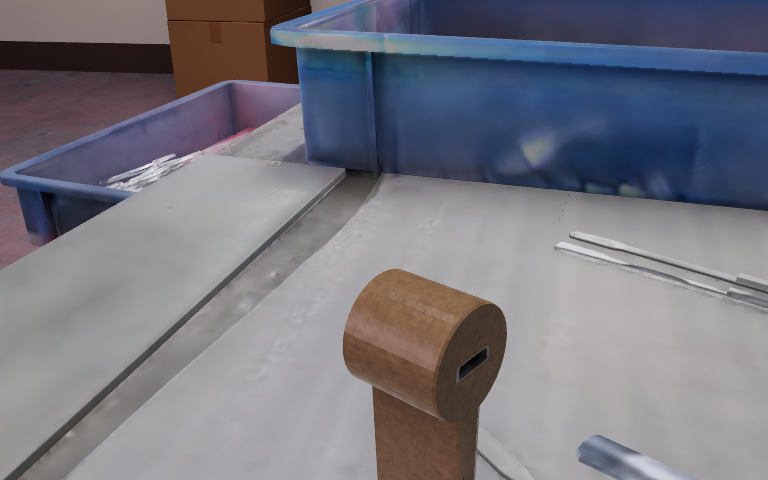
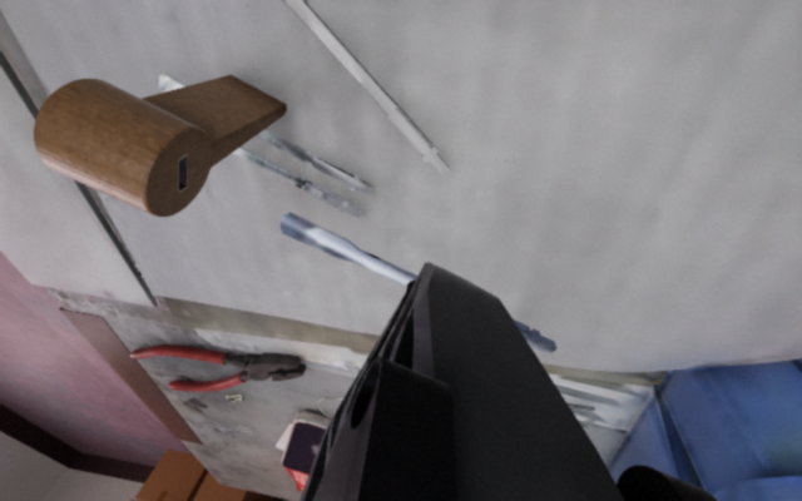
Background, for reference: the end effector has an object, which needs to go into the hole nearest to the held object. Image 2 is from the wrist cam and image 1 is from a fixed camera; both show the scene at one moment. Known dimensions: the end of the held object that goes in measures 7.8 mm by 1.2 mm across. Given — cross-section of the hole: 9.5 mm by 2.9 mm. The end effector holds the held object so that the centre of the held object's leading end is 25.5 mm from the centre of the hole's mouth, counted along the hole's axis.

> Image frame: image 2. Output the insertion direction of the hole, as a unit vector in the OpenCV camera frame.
[-0.89, -0.43, -0.15]

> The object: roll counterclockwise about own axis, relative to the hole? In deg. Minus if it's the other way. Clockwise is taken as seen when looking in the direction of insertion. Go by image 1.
-3

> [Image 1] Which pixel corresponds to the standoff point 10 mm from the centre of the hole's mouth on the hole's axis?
[517, 382]

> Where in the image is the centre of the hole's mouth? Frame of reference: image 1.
[473, 363]

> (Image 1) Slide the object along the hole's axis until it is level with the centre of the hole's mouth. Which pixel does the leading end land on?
[461, 388]

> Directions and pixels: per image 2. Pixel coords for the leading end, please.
[281, 221]

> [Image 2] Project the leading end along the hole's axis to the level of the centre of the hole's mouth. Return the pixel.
[192, 179]

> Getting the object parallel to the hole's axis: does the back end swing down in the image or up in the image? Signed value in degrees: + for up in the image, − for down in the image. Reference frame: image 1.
0

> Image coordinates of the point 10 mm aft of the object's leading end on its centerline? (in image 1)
[637, 469]

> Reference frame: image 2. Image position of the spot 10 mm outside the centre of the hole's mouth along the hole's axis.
[221, 192]

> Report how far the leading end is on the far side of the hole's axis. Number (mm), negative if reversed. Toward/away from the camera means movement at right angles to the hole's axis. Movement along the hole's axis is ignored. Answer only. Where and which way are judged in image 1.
-0.5

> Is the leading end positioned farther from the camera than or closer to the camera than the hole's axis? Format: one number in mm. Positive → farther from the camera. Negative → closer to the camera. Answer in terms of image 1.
-0.5

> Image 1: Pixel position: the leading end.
[582, 443]

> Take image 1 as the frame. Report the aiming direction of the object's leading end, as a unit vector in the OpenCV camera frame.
[-0.76, -0.26, 0.59]

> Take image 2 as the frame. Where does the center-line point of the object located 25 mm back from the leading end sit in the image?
[361, 258]

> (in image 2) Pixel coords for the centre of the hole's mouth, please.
[183, 174]
